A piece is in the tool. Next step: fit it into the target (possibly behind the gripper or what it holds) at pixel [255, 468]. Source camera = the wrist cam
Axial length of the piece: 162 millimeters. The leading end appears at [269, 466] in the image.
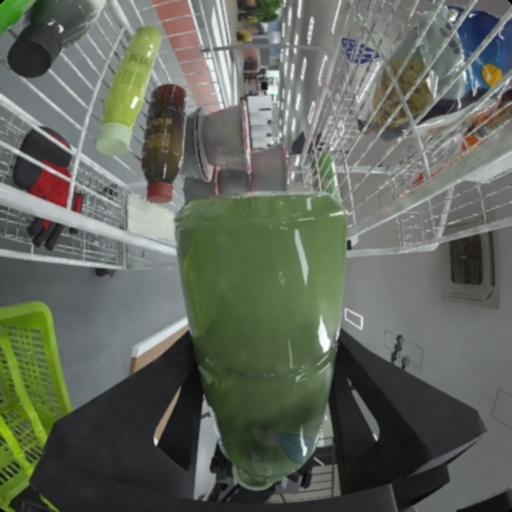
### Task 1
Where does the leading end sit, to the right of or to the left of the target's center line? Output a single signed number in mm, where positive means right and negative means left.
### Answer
9.1
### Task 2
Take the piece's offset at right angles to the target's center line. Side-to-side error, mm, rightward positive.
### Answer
9.1 mm
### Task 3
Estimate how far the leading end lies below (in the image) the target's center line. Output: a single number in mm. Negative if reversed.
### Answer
0.1
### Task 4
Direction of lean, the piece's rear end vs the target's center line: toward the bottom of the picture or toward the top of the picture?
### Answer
up
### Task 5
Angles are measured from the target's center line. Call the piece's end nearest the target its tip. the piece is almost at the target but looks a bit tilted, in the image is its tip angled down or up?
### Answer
its tip is angled down.
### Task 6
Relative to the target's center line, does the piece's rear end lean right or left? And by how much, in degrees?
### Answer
0 degrees
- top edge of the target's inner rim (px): [255, 450]
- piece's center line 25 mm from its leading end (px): [269, 450]
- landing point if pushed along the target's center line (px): [269, 468]
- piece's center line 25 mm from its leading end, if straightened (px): [268, 459]
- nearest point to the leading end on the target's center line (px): [255, 466]
